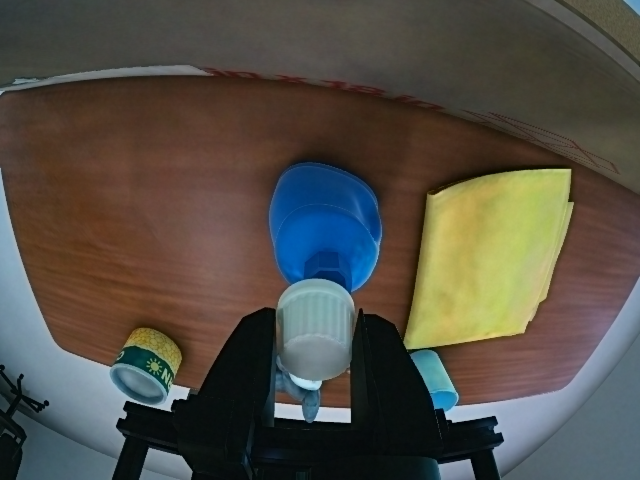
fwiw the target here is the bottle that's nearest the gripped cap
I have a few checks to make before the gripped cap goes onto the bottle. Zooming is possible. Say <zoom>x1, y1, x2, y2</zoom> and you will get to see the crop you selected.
<zoom>240, 210, 410, 380</zoom>
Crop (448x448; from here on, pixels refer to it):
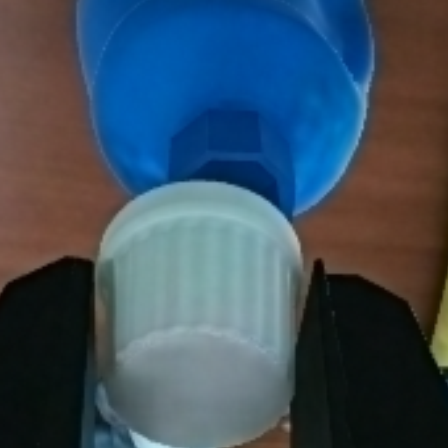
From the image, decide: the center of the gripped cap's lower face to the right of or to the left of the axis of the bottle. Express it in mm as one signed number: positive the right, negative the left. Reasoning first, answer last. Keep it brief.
Leading end at x=200, y=259, bottle at x=230, y=206
Gap along the axis ≈ 18.3 mm
Pushed straight on, it lands at x=201, y=181
Its miss has a component of 29.0 px to the left
Scale that way ≈ 6.7 px/mm
Offset = 29.0 / 6.7 = 4.3 mm
=> -4.3
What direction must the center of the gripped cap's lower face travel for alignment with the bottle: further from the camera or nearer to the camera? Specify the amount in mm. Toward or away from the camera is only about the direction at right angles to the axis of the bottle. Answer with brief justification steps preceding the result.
Leading end at x=200, y=259, bottle at x=230, y=206
Gap along the axis ≈ 18.3 mm
Pushed straight on, it lands at x=201, y=181
Its miss has a component of 25.8 px nearer to the camera
Scale that way ≈ 5.49 px/mm
Offset = 25.8 / 5.49 = 4.7 mm
=> Further, 4.7 mm
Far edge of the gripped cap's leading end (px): x=202, y=330
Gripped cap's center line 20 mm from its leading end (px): x=199, y=372
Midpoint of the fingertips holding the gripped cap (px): x=196, y=342
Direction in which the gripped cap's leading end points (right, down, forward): [0.00, -0.45, 0.89]
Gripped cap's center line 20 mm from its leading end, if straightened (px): x=199, y=372
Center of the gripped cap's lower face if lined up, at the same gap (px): x=233, y=286
